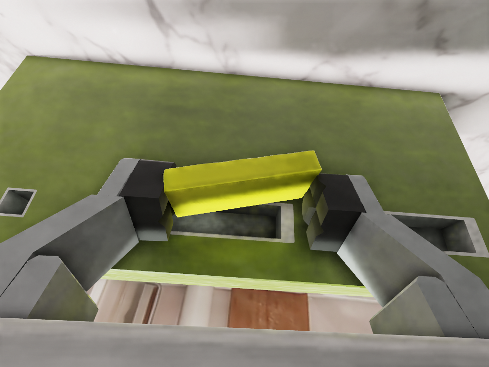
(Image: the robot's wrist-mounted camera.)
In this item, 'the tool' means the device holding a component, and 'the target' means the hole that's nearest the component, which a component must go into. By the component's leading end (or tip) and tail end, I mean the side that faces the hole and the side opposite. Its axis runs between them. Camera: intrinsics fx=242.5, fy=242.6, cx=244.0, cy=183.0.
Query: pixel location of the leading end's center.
(240, 198)

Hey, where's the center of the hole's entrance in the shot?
(215, 216)

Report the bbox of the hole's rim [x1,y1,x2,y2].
[144, 196, 281, 239]

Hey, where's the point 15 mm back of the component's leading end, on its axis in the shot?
(243, 176)

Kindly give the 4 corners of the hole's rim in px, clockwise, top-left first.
(152, 196), (281, 205), (281, 239), (144, 228)

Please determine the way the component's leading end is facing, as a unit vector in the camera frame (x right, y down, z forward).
[-0.07, 0.46, 0.88]

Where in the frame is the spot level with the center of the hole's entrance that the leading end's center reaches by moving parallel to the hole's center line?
(239, 209)

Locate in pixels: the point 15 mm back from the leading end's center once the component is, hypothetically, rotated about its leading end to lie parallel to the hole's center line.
(243, 176)

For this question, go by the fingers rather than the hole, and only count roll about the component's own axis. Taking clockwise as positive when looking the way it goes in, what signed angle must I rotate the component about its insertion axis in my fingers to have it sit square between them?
14°

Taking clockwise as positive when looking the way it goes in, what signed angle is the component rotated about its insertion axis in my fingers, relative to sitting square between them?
-14°

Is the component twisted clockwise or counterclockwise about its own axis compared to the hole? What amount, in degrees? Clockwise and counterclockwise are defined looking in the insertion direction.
Counterclockwise, 14 degrees

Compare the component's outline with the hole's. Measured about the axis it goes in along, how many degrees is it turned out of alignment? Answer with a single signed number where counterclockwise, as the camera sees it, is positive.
+14 degrees

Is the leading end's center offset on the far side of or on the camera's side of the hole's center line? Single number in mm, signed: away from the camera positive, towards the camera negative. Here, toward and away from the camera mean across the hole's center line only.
2.9

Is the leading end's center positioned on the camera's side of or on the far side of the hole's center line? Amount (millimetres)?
Far side, 2.9 mm

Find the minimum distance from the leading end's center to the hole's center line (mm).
9.4 mm

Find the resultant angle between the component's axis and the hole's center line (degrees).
1 degree
